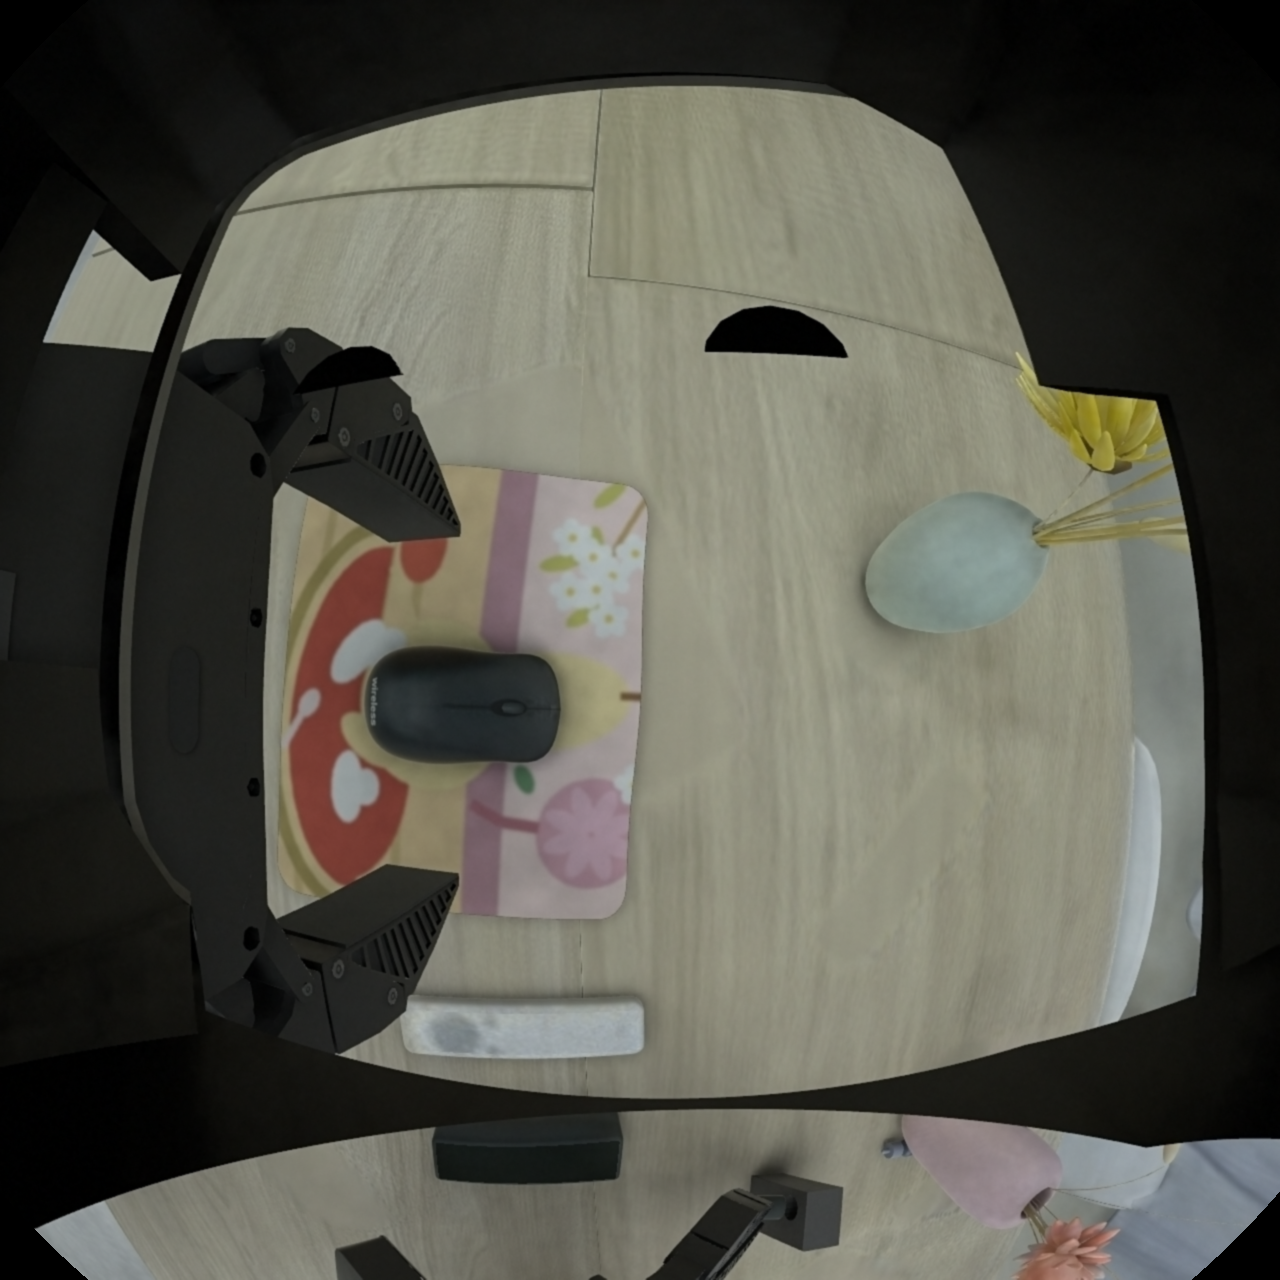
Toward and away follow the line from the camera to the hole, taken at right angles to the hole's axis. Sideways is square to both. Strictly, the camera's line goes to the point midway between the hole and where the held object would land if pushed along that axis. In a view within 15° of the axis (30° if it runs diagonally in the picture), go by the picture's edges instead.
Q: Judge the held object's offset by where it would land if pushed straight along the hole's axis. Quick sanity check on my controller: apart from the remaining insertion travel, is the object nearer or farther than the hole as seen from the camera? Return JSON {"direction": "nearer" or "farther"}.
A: {"direction": "nearer"}

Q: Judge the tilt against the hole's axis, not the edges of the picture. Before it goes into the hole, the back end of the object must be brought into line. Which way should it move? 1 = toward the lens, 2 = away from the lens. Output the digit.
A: 1

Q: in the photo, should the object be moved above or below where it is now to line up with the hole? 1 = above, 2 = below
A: 2

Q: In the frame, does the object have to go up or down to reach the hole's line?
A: It has to go down in the frame.

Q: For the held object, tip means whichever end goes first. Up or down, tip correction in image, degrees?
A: Up 9°

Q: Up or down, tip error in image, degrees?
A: Down 9°
